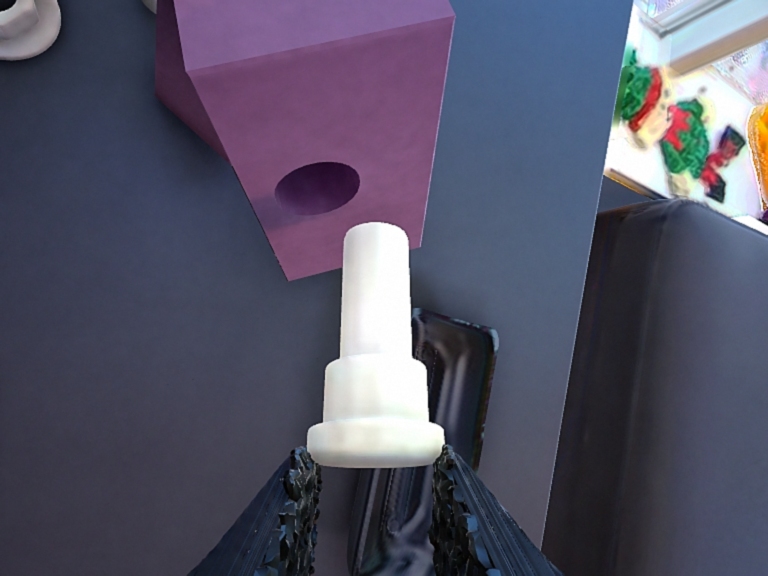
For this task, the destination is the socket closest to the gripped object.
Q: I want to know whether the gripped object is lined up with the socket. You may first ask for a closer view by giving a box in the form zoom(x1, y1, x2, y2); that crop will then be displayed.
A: zoom(220, 120, 610, 510)
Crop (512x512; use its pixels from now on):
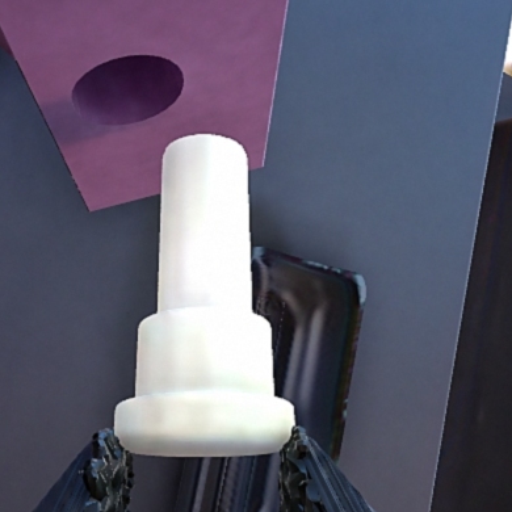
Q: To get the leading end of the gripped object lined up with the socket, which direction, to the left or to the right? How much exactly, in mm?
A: left, 10 mm
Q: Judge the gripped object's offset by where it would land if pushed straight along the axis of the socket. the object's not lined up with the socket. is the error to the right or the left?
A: to the right
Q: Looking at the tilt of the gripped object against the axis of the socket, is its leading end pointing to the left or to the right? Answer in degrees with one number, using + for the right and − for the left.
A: 15
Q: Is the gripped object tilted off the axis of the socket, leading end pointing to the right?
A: yes
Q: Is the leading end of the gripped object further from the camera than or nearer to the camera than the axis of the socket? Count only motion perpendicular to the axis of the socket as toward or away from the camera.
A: further
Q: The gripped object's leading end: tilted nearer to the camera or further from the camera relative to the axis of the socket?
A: further
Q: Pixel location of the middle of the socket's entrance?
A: (128, 92)
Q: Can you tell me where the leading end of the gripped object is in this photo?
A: (204, 154)
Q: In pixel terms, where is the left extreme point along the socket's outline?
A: (73, 108)
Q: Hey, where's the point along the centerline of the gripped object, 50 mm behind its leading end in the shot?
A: (204, 446)
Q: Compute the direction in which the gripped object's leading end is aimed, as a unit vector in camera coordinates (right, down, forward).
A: [-0.01, -0.90, 0.43]
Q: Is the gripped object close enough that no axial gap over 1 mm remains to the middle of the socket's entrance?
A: no
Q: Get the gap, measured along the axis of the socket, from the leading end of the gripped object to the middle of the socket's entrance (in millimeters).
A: 15 mm
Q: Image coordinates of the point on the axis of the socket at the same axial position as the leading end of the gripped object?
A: (147, 161)
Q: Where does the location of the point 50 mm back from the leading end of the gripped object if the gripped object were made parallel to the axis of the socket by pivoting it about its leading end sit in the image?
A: (293, 433)
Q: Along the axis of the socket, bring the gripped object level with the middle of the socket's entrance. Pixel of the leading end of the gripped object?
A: (183, 87)
